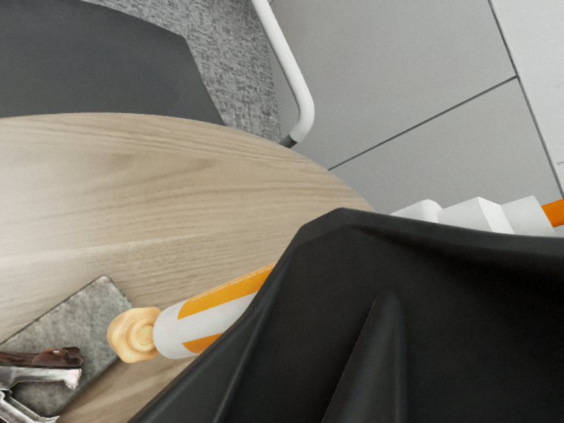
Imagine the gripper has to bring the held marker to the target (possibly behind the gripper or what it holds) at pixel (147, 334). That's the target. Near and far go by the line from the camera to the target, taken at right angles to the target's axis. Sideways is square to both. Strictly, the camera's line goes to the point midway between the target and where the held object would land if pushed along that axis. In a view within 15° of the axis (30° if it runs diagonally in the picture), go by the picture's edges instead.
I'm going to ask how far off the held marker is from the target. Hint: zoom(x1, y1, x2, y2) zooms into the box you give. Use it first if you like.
zoom(80, 270, 230, 420)
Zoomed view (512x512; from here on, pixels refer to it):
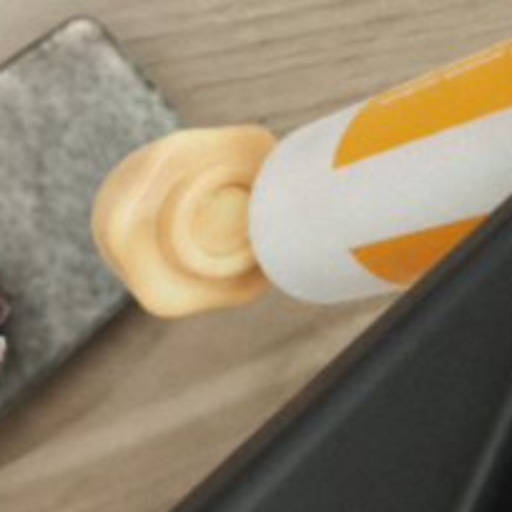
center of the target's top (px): (230, 220)
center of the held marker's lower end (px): (331, 208)
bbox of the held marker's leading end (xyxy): [246, 120, 407, 303]
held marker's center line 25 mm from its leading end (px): (473, 165)
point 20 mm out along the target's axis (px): (294, 233)
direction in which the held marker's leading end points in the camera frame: [-0.71, 0.39, 0.58]
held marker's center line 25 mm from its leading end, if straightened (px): (436, 221)
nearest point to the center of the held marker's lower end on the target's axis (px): (242, 222)
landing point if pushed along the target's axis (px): (317, 206)
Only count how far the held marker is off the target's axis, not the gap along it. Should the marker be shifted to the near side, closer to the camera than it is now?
Yes
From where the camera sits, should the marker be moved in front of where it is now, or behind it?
in front
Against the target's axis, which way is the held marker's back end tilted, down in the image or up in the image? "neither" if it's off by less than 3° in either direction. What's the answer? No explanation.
up
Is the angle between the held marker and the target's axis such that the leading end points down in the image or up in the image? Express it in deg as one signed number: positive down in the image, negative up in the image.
11
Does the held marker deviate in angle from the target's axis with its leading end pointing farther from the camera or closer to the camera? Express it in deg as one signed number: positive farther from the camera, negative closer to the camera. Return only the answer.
-6
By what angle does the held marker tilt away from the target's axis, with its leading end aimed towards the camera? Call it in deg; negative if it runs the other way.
6
